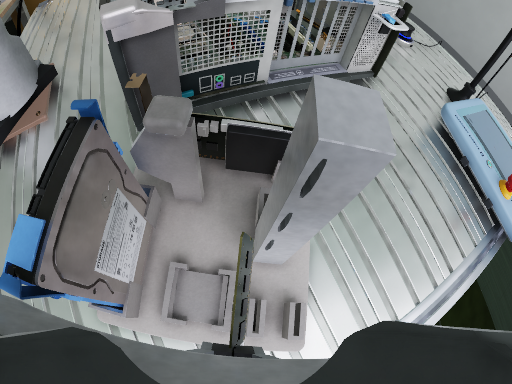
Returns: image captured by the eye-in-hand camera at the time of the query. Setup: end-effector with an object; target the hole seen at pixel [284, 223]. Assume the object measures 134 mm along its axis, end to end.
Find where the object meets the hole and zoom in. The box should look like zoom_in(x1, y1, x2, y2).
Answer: zoom_in(130, 130, 370, 370)
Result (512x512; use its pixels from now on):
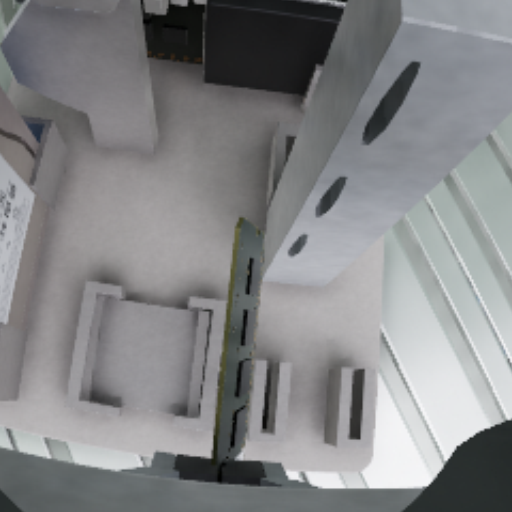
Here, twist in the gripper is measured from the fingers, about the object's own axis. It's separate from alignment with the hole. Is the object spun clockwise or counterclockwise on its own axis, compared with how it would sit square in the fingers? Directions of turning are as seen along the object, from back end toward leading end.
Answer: Counterclockwise
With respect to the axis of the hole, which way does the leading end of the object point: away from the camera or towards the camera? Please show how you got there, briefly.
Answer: If it were straight, the object would be seen about 73° from end-on
It's seen about 82° from end-on
Its back end leans 82 - 73 = 9° away from the camera, so its leading end points towards the camera
=> Towards
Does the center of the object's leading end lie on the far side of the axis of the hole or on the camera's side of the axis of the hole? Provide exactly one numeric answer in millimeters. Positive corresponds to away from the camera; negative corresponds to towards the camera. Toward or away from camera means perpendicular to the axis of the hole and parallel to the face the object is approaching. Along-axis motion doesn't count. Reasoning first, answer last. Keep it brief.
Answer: Leading end at [252, 225], hole at [329, 198]
Gap along the axis ≈ 11.3 mm
Pushed straight in, it lands at [257, 184]
Its miss has a component of 8.8 px towards the camera
Scale that way ≈ 1.34 px/mm
Offset = 8.8 / 1.34 = 6.6 mm
=> -6.6
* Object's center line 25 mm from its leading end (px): [242, 323]
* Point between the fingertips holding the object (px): [215, 485]
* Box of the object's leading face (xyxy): [238, 215, 264, 233]
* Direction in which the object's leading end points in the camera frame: [0.10, -0.95, 0.30]
